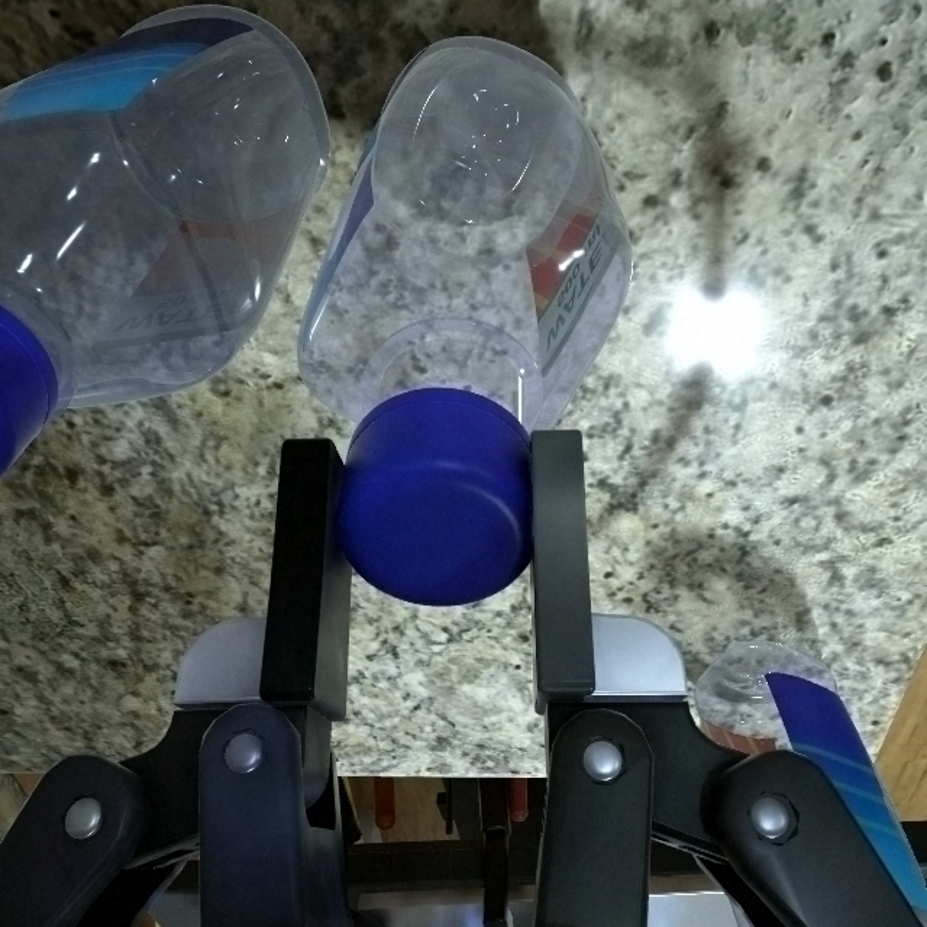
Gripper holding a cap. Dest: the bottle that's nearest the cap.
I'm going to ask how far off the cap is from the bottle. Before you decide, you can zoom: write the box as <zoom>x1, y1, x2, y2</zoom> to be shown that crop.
<zoom>350, 300, 610, 560</zoom>
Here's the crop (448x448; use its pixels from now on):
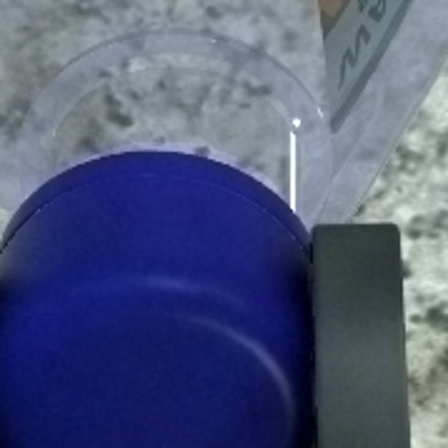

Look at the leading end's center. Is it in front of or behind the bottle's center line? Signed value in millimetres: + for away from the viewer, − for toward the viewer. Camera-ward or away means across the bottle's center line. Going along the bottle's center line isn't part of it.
2

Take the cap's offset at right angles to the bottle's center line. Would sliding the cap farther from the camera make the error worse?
Yes

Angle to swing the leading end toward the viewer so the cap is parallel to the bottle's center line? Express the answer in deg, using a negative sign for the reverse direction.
-1

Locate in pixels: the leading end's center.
(158, 286)

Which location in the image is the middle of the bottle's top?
(167, 256)

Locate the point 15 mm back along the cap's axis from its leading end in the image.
(149, 395)

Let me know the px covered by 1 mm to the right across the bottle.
10.7

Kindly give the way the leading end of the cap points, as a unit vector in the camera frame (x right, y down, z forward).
[0.03, -0.62, 0.79]

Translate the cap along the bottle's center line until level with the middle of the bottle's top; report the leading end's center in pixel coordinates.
(159, 274)
